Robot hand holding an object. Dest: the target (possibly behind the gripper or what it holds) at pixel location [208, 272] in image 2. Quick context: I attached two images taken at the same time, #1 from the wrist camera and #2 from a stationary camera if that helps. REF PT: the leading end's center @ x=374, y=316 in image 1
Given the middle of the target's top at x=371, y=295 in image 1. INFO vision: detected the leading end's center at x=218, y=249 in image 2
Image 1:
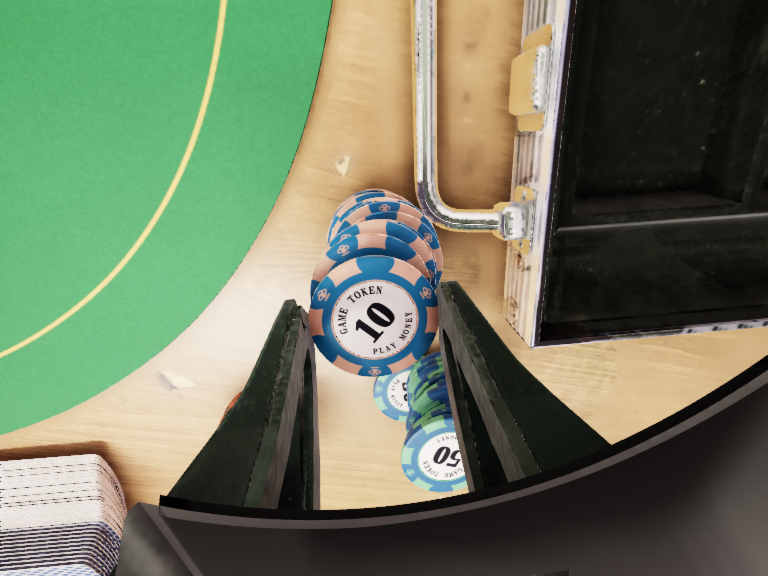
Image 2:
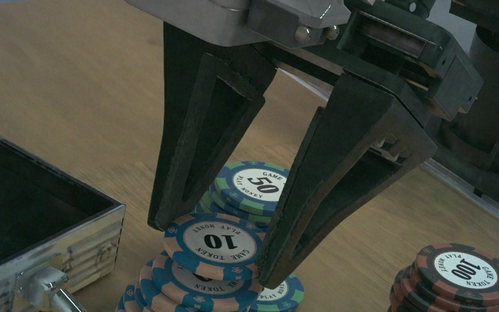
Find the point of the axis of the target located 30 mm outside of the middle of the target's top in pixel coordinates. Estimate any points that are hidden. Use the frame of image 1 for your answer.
x=377, y=340
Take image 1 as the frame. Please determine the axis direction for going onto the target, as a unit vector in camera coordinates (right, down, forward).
[-0.08, -0.36, 0.93]
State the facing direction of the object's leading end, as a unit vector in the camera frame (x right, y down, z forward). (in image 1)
[-0.08, -0.34, 0.94]
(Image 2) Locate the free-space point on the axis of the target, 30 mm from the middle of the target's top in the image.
x=224, y=200
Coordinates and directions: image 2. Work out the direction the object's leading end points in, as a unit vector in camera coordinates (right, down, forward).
[-0.18, 0.86, 0.48]
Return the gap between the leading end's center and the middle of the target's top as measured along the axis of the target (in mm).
8 mm
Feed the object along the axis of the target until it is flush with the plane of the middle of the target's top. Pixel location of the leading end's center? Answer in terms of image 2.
x=214, y=268
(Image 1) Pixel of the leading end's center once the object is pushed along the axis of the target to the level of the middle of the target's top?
x=373, y=305
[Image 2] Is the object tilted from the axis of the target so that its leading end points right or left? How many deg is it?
Right, 1°
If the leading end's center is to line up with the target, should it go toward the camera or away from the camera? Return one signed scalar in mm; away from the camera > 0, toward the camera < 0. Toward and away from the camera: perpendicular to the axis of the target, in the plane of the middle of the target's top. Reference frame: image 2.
-3
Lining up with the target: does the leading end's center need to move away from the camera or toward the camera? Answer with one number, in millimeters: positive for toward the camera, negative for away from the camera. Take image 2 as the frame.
+3
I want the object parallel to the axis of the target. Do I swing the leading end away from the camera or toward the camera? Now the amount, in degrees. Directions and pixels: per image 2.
Toward, 1°
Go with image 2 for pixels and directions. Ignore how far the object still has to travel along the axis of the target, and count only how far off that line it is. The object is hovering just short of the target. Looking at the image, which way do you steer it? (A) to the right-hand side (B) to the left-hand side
B
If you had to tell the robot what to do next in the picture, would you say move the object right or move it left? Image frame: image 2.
I'd say move it left.
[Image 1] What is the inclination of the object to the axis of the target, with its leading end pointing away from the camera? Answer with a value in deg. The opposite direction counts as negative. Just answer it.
+1
